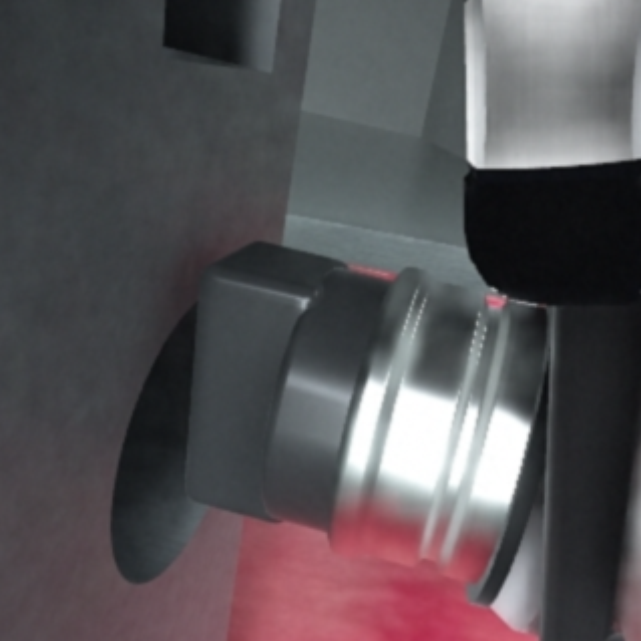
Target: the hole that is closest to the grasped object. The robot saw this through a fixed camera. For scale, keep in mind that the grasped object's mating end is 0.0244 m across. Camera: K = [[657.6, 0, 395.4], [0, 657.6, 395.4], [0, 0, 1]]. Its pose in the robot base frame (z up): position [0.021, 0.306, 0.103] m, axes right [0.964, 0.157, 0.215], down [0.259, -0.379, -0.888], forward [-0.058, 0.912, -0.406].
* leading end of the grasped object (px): [215, 368]
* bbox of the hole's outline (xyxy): [110, 289, 249, 584]
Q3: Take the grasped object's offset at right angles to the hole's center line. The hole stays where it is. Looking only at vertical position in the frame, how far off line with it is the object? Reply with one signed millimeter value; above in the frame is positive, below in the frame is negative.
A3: +6.3 mm
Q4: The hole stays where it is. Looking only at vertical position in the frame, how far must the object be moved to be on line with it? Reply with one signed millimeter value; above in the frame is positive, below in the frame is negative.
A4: -6.3 mm
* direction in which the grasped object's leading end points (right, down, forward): [-0.97, -0.25, 0.07]
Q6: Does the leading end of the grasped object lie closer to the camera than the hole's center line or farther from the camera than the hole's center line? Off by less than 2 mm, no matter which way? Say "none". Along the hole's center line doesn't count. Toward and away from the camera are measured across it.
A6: closer
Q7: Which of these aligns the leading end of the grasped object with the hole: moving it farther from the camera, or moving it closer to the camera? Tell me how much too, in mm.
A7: 6.3 mm farther
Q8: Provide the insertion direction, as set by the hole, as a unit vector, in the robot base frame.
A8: [-1.00, 0.00, 0.00]
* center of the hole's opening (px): [193, 435]
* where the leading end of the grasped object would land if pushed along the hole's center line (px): [189, 361]
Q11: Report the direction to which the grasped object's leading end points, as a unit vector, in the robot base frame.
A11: [-1.00, 0.01, -0.01]
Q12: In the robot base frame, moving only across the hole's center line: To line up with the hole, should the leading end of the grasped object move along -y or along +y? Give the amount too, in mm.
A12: 2.5 mm +y
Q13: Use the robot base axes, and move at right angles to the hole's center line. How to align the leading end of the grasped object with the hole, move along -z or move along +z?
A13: -z
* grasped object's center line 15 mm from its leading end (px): [384, 412]
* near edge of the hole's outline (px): [127, 427]
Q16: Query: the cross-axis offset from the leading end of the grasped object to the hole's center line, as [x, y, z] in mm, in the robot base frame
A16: [0.0, 2.5, -8.6]
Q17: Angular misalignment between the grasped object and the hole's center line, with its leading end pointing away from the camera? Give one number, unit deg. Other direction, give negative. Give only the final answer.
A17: 1
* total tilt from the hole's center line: 1 degree
